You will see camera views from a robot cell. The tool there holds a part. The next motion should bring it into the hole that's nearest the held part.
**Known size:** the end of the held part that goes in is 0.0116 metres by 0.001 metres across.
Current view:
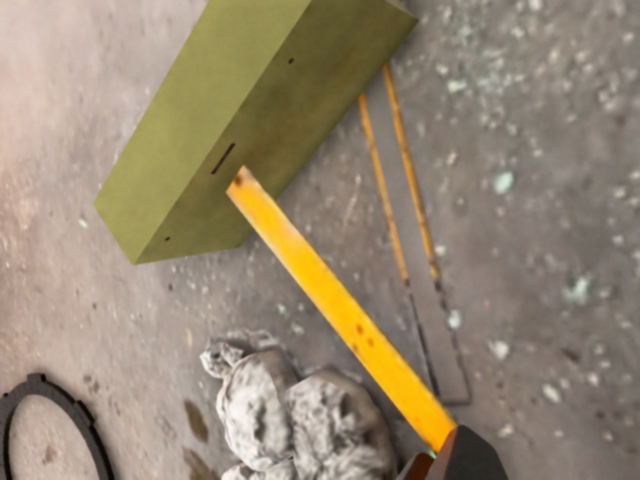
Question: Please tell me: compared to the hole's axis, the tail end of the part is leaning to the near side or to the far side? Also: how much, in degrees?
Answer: Far side, 1.4°
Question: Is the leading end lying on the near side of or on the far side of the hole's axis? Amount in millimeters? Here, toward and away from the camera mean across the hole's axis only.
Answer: Far side, 4.6 mm
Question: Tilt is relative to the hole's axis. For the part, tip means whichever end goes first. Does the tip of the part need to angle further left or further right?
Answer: Further right
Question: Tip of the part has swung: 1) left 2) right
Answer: 1
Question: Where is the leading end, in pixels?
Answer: [234, 178]
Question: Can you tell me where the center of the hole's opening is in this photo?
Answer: [223, 158]
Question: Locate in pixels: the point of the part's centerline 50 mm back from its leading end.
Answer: [341, 308]
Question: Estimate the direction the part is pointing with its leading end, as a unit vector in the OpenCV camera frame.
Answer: [-0.62, -0.73, 0.28]
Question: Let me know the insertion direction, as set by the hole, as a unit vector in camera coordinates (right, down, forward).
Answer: [-0.59, -0.74, 0.30]
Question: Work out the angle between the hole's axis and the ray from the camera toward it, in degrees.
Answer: 59.9°
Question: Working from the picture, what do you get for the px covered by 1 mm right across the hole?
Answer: 3.5
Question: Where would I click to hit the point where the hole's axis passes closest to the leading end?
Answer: [232, 170]
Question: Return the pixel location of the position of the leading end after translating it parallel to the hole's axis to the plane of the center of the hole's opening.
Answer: [226, 166]
